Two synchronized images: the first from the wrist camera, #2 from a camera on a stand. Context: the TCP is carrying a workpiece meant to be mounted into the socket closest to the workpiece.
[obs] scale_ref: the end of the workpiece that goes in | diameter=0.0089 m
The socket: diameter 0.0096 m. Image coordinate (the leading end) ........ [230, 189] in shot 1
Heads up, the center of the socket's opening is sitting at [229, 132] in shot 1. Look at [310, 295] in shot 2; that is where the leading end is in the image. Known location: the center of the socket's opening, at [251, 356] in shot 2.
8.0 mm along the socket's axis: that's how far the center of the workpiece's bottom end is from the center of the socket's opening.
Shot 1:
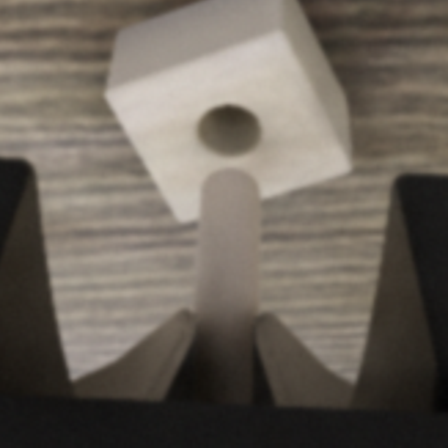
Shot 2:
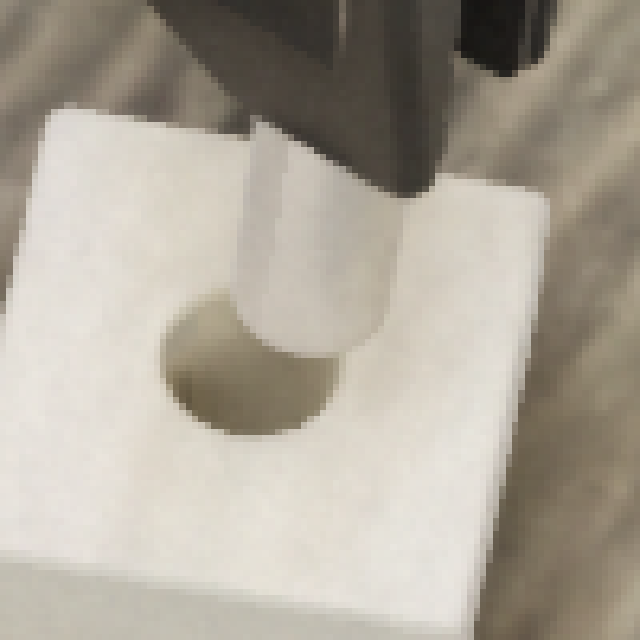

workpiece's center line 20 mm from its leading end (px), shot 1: [225, 312]
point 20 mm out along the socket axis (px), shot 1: [224, 241]
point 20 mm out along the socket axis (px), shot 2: [273, 146]
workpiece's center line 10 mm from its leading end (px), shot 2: [325, 191]
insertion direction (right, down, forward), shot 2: [-0.11, 0.56, 0.82]
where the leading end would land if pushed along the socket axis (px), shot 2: [301, 377]
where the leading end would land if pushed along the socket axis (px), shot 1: [232, 148]
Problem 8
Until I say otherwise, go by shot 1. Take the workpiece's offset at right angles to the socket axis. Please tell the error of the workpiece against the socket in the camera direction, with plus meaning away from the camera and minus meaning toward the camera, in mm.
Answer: +3.0 mm
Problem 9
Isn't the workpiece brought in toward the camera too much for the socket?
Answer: No
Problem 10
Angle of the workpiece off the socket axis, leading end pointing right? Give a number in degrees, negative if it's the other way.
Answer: 0
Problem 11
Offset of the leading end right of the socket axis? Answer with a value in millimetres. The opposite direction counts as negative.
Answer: 0.6
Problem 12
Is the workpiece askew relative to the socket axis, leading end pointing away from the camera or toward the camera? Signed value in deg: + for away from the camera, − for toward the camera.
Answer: -1
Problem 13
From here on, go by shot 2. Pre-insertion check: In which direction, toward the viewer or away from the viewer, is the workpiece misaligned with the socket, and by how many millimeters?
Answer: Toward the viewer, 1.0 mm
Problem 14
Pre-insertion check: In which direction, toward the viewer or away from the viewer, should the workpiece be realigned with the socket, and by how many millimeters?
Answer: Away from the viewer, 1.0 mm
